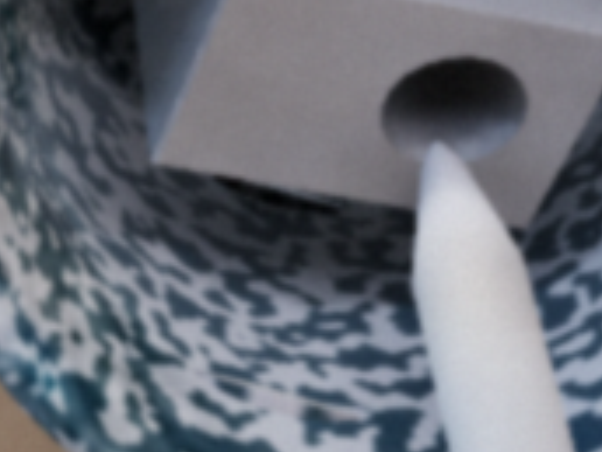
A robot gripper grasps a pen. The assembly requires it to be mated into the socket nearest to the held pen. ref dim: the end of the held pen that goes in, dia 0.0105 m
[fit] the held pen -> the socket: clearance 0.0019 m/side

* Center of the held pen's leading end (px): (437, 145)
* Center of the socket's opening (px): (454, 111)
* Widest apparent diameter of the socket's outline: 149 px
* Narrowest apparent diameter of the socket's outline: 104 px
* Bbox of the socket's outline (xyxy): [380, 56, 527, 164]
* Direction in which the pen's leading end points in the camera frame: [-0.07, -0.68, 0.73]
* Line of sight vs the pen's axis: 50 degrees
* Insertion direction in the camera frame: [-0.04, -0.62, 0.78]
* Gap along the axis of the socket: 1.1 mm
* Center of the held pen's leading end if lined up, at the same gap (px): (455, 119)
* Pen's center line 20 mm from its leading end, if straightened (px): (471, 299)
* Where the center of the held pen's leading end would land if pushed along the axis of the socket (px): (435, 137)
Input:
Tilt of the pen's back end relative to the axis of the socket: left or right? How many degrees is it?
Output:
1 degree right
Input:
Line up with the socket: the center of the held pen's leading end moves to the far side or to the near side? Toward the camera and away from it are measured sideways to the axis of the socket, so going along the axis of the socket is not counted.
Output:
Near side
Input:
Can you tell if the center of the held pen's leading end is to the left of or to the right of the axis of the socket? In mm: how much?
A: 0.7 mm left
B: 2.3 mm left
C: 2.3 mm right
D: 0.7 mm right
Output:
B
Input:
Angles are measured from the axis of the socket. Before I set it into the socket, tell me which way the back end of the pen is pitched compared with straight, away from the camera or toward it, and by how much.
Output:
Away from the camera by 4°
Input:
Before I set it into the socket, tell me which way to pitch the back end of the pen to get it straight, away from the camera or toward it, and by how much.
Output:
Toward the camera by 4°
